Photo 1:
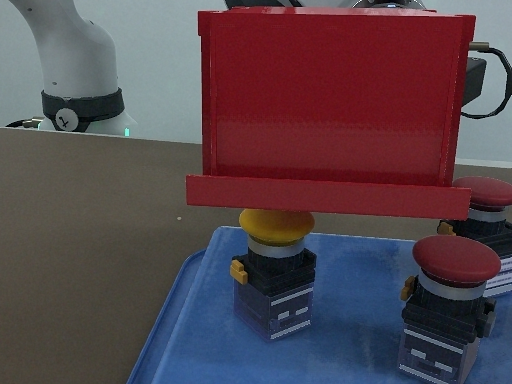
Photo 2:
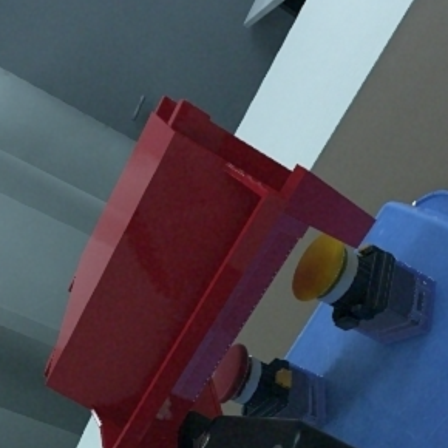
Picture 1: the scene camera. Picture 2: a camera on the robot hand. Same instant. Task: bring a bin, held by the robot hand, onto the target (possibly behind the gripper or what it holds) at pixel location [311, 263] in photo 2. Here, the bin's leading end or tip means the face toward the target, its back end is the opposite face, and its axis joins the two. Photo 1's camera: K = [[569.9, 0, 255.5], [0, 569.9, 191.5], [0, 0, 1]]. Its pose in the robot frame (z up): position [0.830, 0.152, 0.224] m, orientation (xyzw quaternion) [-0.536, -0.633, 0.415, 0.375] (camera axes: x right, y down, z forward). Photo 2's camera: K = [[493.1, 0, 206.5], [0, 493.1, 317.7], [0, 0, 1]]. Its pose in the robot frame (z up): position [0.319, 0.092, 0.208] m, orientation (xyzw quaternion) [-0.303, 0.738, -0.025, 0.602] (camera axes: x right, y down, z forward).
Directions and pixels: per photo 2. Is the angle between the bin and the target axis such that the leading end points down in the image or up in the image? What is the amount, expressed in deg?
down, 1°

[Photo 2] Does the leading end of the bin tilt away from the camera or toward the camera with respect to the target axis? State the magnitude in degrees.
away, 3°

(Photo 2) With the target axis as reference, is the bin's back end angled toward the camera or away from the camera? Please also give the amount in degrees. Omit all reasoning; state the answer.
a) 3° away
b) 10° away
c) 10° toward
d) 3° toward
d

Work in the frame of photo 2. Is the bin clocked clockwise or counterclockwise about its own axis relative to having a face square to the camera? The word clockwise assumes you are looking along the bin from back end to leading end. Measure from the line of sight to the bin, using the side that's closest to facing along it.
clockwise
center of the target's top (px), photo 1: (277, 213)
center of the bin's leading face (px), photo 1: (324, 163)
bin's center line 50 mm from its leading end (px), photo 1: (329, 65)
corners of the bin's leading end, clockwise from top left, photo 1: (238, 129), (415, 136), (467, 221), (186, 205)
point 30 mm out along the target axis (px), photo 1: (280, 159)
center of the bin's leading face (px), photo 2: (248, 282)
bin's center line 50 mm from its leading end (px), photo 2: (160, 238)
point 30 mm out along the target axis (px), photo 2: (262, 237)
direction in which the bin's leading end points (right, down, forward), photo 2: [0.86, 0.40, 0.33]
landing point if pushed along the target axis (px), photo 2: (291, 304)
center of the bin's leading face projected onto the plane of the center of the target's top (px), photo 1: (320, 211)

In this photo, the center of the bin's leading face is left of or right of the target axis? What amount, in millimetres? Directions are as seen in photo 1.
right, 23 mm
